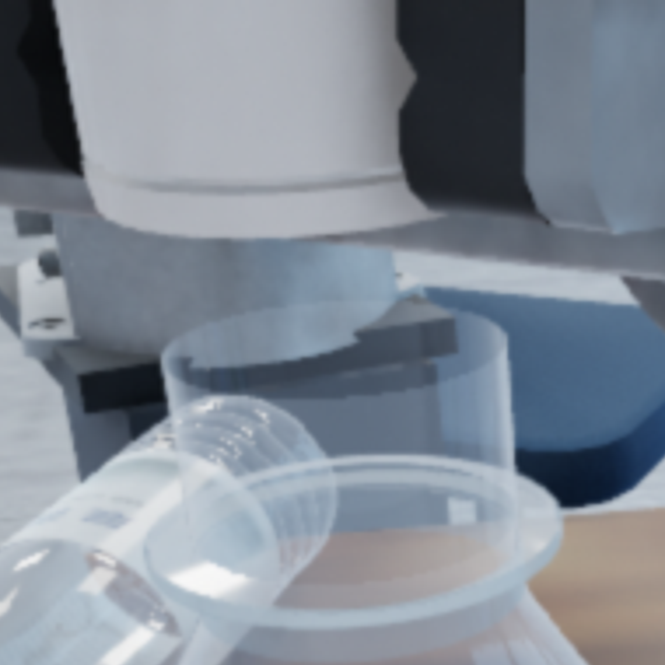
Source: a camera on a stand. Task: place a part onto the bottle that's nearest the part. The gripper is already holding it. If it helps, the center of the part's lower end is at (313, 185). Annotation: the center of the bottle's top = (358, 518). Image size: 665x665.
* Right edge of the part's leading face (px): (522, 169)
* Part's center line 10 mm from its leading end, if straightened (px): (297, 44)
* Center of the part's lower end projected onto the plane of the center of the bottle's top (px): (352, 517)
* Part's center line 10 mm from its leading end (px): (292, 44)
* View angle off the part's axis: 78 degrees

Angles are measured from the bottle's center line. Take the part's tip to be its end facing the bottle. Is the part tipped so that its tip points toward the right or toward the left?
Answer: Its tip points toward the right.

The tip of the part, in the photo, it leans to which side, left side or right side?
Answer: right
